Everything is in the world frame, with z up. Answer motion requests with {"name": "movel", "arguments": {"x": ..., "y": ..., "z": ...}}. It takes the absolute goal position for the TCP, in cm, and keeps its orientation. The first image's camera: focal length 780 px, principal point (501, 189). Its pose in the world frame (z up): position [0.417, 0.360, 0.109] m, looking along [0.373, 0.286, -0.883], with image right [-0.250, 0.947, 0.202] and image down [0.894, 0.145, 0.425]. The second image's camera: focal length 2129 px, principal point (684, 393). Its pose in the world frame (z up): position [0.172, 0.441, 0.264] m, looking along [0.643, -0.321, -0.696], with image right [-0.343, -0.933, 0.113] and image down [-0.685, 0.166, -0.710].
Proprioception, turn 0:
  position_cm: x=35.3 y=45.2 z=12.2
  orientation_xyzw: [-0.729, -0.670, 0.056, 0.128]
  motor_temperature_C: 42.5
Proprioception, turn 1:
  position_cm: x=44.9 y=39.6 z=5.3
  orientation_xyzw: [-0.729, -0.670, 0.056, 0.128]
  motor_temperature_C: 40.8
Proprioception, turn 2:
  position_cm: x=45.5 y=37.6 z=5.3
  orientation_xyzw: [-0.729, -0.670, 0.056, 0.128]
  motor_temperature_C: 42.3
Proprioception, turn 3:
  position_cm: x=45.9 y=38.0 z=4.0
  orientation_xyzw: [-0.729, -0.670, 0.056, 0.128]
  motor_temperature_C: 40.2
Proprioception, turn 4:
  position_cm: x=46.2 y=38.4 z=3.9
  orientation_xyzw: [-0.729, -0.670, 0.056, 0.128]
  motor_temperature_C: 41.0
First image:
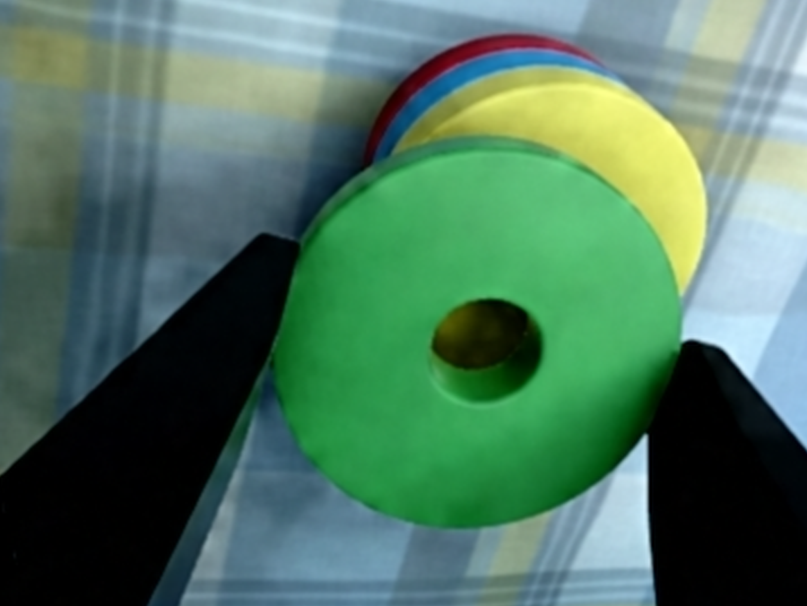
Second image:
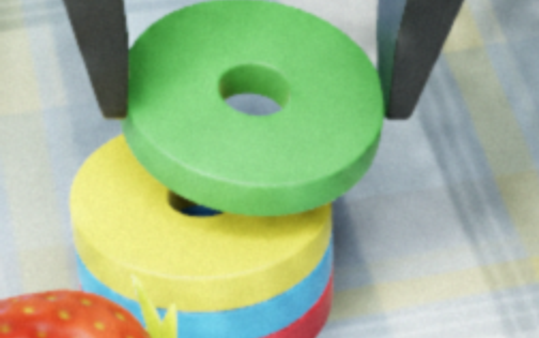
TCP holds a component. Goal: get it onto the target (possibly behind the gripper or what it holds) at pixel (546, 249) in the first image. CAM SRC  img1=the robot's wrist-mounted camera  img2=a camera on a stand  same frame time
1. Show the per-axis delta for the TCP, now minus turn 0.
x=10.9 y=-6.8 z=-8.3

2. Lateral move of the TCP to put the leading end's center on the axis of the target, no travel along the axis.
{"name": "movel", "arguments": {"x": 45.7, "y": 39.4, "z": 3.9}}

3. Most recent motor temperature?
41.0 C

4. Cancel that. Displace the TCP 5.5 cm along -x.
{"name": "movel", "arguments": {"x": 40.7, "y": 38.4, "z": 3.9}}
